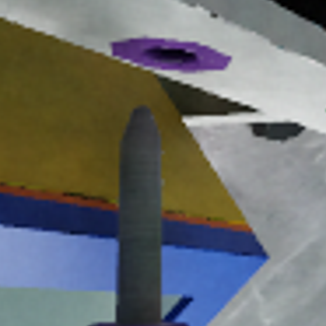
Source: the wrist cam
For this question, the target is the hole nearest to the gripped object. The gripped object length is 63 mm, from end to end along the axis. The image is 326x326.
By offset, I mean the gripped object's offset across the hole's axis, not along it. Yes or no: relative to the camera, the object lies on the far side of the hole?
Yes
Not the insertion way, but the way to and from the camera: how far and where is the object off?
3 mm too far from the camera
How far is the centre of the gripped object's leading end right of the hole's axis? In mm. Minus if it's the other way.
-3
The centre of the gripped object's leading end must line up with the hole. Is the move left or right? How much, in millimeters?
Right, 3 mm
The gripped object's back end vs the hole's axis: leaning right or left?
Right
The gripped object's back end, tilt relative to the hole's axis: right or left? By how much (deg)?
Right, 7 degrees
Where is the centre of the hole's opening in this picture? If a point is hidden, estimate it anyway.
[170, 56]
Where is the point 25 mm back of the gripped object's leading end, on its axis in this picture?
[139, 297]
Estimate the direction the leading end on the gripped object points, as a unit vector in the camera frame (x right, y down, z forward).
[-0.01, -0.93, 0.37]
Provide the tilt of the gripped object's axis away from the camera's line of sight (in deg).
77 degrees
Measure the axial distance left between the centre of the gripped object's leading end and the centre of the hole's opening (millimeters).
7 mm
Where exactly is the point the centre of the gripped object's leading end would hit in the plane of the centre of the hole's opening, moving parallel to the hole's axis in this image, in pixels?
[148, 59]
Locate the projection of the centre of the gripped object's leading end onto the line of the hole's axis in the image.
[164, 106]
